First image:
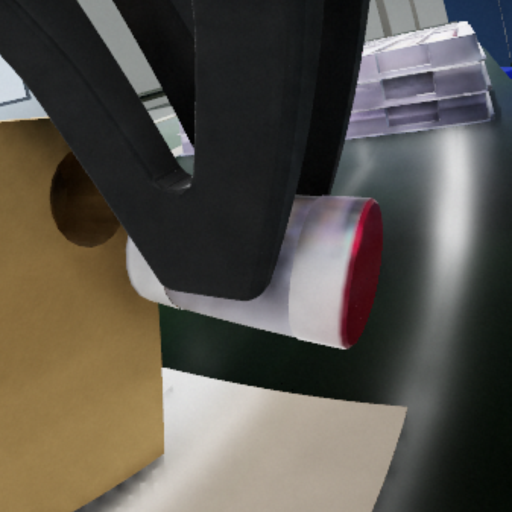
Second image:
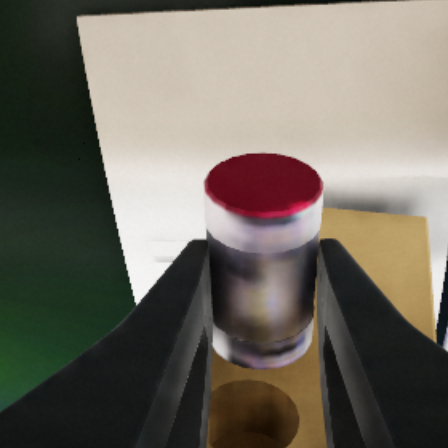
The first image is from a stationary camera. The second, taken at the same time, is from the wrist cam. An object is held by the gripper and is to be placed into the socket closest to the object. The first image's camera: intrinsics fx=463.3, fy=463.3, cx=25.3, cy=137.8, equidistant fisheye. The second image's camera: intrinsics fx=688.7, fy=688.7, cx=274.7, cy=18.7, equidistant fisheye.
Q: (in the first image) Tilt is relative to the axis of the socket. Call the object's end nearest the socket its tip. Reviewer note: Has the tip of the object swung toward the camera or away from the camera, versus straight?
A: The tip has swung 3.0° toward the camera.

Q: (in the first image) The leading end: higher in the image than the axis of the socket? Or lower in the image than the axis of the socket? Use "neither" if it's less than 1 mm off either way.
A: Lower

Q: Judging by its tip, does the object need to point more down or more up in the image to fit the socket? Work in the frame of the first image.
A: down

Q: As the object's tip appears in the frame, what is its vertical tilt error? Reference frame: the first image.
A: Tip tilted up

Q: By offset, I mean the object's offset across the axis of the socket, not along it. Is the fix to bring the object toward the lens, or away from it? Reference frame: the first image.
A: Toward the lens, 1.2 mm.

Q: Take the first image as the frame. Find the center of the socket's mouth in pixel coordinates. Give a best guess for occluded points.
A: [91, 196]

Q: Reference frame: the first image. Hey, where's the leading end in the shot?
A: [162, 243]

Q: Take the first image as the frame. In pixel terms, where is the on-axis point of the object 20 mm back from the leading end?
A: [273, 261]

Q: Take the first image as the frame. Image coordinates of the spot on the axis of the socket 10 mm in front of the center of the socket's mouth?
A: [128, 196]

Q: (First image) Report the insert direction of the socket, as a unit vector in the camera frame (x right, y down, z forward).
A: [-0.54, 0.10, 0.84]

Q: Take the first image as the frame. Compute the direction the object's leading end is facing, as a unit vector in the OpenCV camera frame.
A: [-0.57, 0.01, 0.82]

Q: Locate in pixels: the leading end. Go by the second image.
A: [260, 334]

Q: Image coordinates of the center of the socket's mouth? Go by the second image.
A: [248, 418]

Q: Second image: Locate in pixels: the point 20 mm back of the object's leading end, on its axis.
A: [262, 250]

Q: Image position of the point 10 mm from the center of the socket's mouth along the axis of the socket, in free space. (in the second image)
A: [249, 389]

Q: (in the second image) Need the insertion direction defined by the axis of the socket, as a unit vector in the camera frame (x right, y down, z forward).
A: [-0.05, 0.92, 0.40]

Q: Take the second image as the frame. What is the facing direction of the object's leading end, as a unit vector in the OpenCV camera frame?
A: [-0.03, 0.95, 0.31]

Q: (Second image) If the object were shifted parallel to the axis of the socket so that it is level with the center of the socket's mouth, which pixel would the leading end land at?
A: [257, 388]

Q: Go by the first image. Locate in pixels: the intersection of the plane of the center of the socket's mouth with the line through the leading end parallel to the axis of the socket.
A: [93, 236]
